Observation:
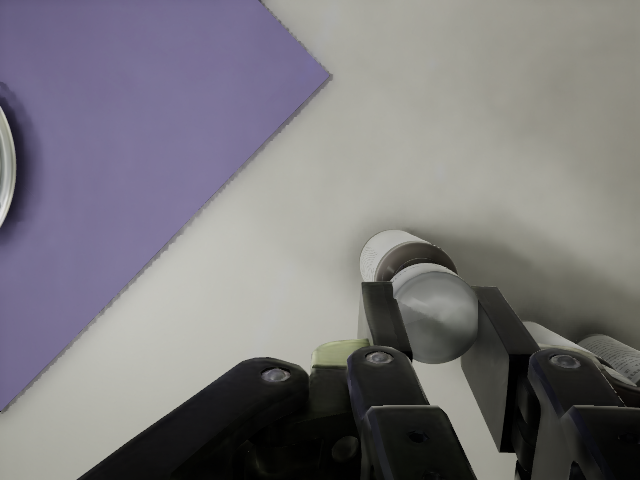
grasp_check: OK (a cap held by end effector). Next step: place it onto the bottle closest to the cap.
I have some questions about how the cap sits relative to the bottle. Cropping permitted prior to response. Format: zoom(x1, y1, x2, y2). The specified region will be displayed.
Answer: zoom(330, 220, 490, 380)
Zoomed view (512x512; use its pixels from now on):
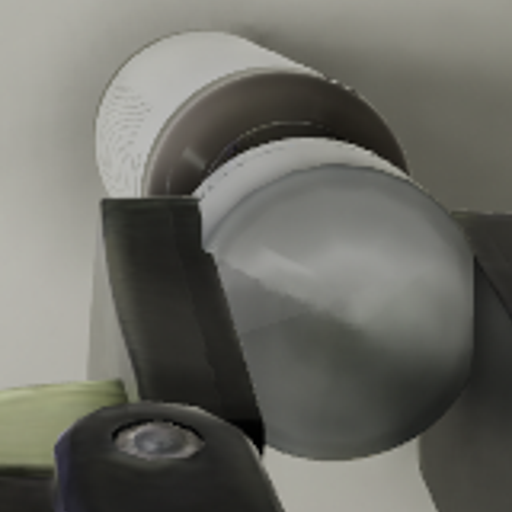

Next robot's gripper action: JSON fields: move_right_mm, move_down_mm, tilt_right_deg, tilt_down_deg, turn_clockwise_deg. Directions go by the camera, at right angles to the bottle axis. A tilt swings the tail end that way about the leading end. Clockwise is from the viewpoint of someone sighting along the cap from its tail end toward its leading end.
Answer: {"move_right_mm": 3.7, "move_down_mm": -1.0, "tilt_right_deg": 0, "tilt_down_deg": -1, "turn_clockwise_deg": 0}

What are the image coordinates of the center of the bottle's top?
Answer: [299, 220]

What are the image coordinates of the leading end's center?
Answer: [304, 279]

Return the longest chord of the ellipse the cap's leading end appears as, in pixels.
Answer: 287 px

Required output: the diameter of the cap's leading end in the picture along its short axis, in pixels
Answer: 278 px

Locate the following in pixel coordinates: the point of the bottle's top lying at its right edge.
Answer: [393, 220]

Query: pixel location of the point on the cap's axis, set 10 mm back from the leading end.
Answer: [329, 306]

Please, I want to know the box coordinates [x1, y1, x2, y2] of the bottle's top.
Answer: [205, 126, 393, 314]

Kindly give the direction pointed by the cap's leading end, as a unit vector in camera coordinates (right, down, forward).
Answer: [-0.04, -0.10, 0.99]

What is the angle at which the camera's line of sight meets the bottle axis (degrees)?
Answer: 13°

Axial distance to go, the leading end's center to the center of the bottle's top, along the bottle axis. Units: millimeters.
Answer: Hard to tell from nearly end-on: roughly 9 to 30 mm. A look from the side would help.

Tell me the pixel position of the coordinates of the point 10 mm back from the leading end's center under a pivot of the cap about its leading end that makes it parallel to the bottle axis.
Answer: [328, 302]

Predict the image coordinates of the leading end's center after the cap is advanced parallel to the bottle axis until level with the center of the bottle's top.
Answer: [255, 232]
